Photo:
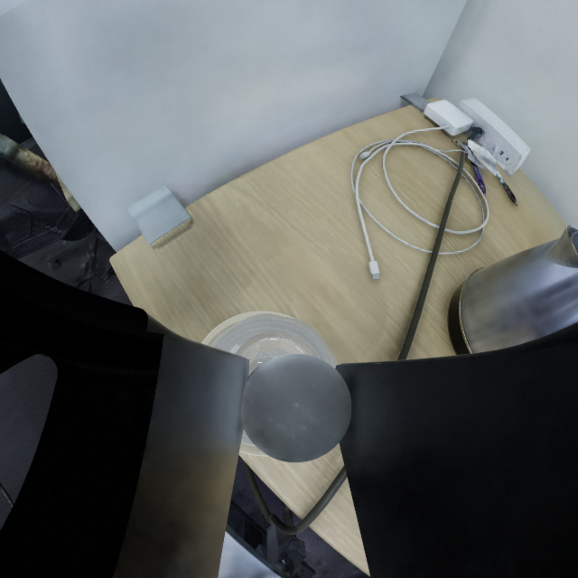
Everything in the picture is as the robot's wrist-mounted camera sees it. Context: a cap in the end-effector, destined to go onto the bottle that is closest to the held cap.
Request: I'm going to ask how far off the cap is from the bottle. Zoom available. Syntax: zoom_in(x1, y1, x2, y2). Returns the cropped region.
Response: zoom_in(140, 240, 400, 500)
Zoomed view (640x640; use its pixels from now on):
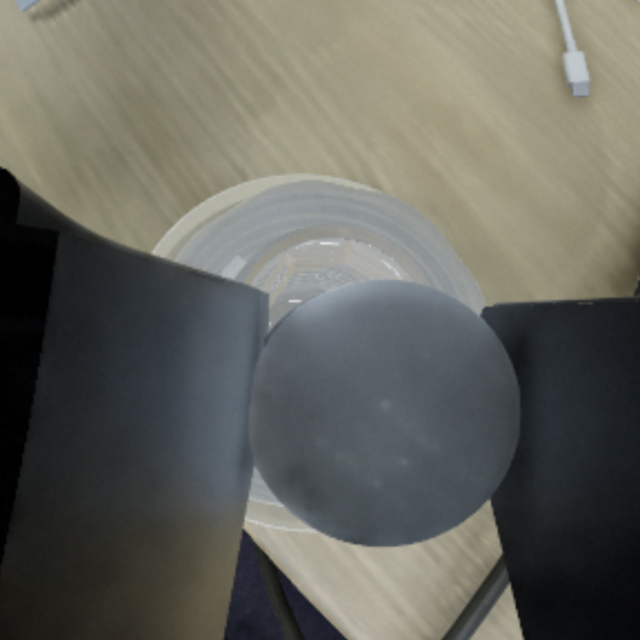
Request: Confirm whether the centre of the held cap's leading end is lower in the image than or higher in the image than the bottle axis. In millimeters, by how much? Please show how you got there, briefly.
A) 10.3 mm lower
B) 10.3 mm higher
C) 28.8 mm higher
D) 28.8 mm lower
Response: Lower end at (374, 410), bottle at (337, 324)
Gap along the axis ≈ 8.0 mm
Pushed straight on, it lands at (367, 408)
Its miss has a component of 83.6 px down in the image
Scale that way ≈ 8.11 px/mm
Offset = 83.6 / 8.11 = 10.3 mm
Final answer: A
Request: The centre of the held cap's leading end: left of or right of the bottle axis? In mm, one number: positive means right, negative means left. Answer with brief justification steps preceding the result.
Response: Lower end at (374, 410), bottle at (337, 324)
Gap along the axis ≈ 8.0 mm
Pushed straight on, it lands at (367, 408)
Its miss has a component of 30.0 px right
Scale that way ≈ 8.24 px/mm
Offset = 30.0 / 8.24 = 3.6 mm
Final answer: 3.6
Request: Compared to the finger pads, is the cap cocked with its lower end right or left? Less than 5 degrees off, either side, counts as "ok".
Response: ok
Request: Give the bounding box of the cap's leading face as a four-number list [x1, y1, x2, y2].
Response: [243, 283, 500, 534]
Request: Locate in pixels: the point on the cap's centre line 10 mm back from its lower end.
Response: (385, 413)
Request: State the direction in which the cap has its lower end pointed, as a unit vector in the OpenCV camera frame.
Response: [-0.09, 0.36, 0.93]
